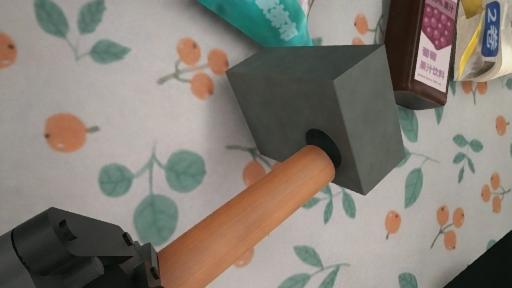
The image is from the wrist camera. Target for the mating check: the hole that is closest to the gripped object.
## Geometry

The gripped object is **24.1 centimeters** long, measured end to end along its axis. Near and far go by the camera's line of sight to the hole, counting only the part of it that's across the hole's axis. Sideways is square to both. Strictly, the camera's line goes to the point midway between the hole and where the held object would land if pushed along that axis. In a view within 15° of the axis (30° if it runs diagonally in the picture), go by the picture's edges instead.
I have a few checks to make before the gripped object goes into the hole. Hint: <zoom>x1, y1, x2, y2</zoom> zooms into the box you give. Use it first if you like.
<zoom>190, 100, 370, 280</zoom>
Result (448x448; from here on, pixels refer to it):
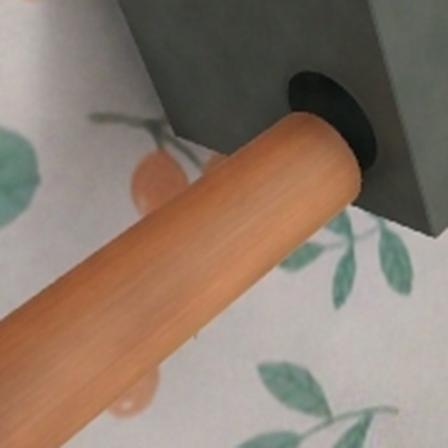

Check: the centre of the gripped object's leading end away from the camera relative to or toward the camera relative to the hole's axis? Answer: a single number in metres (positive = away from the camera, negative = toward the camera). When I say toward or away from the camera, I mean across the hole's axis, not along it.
0.009

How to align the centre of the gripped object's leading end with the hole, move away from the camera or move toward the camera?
toward

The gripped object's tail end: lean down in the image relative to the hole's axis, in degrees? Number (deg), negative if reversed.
-2

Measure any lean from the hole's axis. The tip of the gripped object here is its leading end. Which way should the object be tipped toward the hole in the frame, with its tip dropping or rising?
rising
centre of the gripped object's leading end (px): (322, 156)
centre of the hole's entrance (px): (331, 121)
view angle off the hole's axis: 59°
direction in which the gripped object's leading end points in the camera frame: [0.76, -0.50, 0.42]
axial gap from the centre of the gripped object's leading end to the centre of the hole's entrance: 0.003 m
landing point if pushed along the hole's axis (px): (330, 149)
